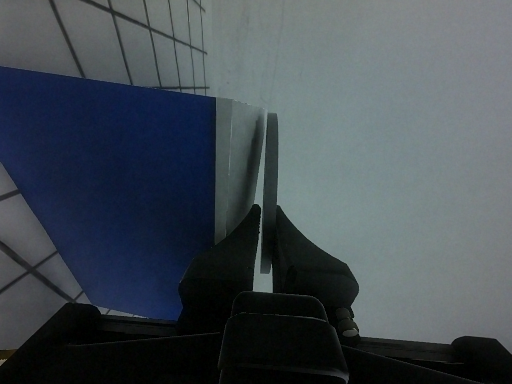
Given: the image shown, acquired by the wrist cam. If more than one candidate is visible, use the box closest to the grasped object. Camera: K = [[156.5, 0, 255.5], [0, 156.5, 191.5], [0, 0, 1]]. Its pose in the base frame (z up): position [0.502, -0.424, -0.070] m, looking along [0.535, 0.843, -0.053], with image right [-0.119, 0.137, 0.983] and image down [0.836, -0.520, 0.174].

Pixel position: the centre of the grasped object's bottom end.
[263, 192]

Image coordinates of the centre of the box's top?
[249, 197]

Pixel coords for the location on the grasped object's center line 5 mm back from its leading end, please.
[268, 193]

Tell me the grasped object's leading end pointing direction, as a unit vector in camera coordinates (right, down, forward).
[-1.00, -0.05, 0.04]

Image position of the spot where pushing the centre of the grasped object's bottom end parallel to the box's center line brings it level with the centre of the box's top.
[250, 190]

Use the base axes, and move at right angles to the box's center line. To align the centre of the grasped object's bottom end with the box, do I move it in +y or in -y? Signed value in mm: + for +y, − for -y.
2

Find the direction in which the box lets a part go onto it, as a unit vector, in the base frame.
[0.00, 0.00, -1.00]

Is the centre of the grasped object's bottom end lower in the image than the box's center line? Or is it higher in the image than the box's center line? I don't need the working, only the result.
Higher

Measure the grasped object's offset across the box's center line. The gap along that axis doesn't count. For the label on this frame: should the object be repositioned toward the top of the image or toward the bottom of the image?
Bottom

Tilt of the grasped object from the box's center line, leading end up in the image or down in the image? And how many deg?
Down, 7 degrees

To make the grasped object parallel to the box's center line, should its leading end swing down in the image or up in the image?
Up

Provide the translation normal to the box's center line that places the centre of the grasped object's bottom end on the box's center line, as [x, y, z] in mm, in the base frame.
[10.9, 2.1, 0.0]

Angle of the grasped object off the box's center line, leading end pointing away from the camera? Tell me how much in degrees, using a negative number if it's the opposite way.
-1
